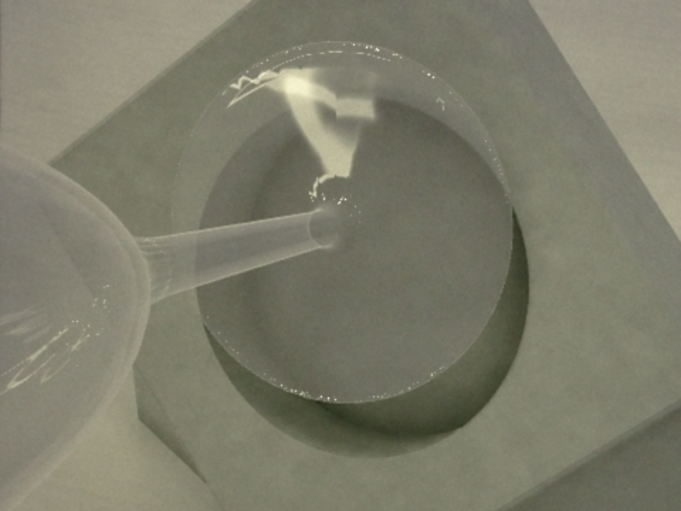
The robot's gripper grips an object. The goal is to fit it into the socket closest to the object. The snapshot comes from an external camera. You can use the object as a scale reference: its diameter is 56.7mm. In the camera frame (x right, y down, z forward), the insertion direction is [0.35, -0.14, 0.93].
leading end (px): [339, 224]
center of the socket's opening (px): [356, 279]
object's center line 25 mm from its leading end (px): [279, 238]
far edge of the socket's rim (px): [200, 315]
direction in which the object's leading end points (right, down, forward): [0.28, -0.15, 0.95]
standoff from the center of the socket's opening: 8.1 mm
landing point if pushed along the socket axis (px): [360, 220]
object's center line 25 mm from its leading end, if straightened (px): [268, 238]

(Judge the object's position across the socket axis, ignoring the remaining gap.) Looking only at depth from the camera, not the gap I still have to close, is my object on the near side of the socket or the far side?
It's on the near side.

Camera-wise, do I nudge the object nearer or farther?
farther

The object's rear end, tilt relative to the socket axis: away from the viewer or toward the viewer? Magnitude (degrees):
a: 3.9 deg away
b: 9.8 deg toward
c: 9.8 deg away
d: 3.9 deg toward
d

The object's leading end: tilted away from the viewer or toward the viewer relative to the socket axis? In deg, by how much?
3.9 deg away

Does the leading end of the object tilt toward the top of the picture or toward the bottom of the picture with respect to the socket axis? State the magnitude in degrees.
0.9 deg up

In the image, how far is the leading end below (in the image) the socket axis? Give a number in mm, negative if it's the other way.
-9.2

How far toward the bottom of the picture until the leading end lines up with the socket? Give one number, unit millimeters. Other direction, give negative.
9.2
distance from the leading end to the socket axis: 9.7 mm
